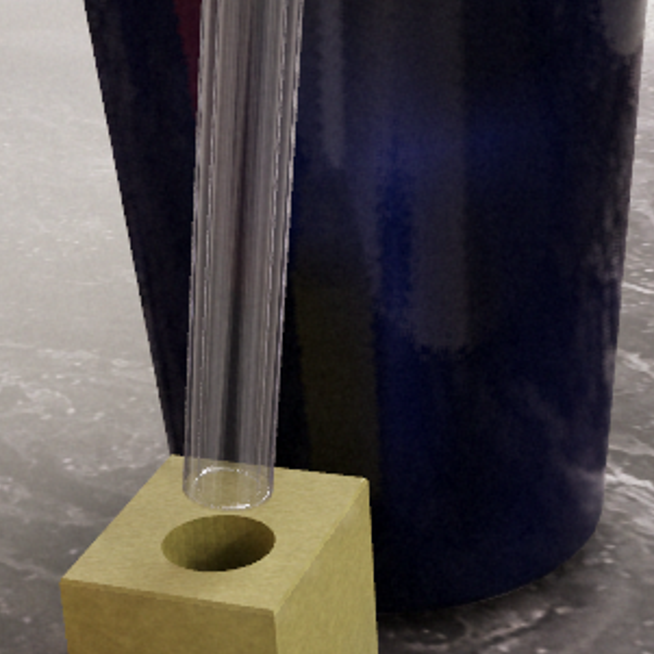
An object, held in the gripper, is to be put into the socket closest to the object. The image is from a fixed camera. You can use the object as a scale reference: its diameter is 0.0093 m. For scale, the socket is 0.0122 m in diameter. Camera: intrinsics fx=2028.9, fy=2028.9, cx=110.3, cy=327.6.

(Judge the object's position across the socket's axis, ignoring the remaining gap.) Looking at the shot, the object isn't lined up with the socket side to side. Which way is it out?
Right
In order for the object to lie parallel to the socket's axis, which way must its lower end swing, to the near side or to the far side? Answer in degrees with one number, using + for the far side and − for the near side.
-3
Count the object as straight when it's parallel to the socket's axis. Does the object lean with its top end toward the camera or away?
toward
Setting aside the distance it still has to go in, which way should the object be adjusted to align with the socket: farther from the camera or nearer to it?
Farther
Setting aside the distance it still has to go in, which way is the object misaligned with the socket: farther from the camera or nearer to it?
Nearer
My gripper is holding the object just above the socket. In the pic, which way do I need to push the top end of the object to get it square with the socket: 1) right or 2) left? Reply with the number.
2
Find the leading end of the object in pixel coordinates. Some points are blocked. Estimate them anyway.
[227, 489]
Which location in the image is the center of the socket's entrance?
[218, 542]
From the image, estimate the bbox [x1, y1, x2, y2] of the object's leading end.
[182, 466, 272, 512]
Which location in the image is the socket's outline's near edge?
[220, 571]
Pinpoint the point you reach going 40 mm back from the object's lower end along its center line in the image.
[246, 123]
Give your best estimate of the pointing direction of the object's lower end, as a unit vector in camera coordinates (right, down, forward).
[-0.02, 0.90, 0.44]
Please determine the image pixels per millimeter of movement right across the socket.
9.4
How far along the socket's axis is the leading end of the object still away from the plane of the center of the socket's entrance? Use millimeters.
9 mm
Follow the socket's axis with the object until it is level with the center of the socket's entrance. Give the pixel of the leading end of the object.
[234, 561]
